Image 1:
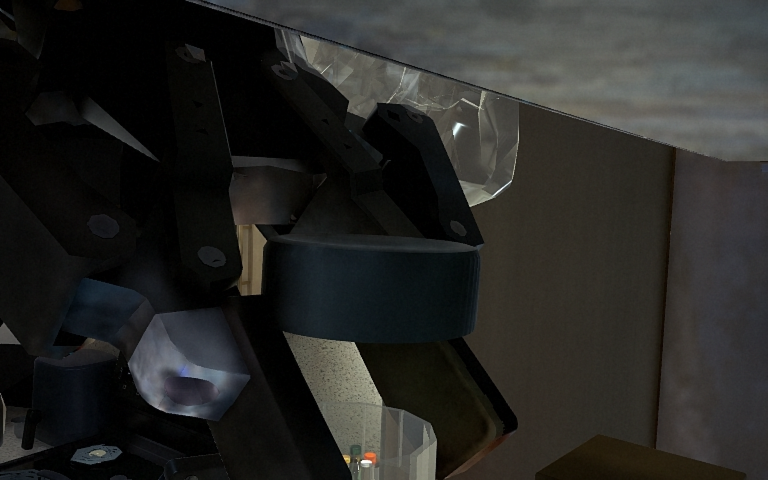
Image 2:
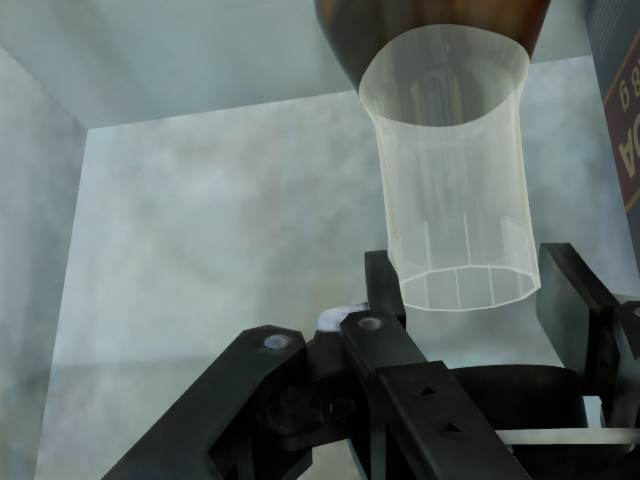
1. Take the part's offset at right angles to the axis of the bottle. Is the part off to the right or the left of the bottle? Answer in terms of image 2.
It's off to the right.
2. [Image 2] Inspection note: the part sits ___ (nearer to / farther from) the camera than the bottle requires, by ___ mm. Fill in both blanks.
Farther from, 2.7 mm
